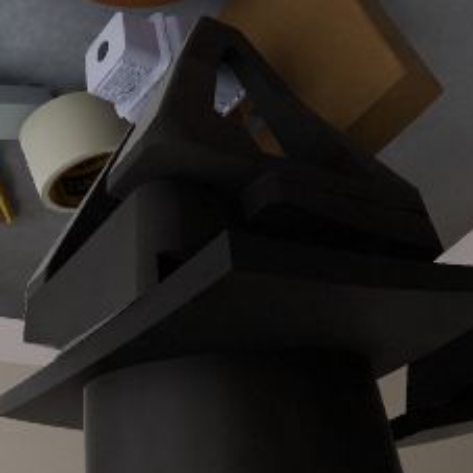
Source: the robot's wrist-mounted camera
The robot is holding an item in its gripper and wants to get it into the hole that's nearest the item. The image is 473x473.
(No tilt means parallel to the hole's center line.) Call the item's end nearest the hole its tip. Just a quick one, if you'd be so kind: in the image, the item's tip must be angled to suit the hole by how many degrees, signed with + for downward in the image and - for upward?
+3°

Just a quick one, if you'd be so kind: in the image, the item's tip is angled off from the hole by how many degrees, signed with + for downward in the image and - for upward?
-3°

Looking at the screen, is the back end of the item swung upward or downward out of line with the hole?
downward
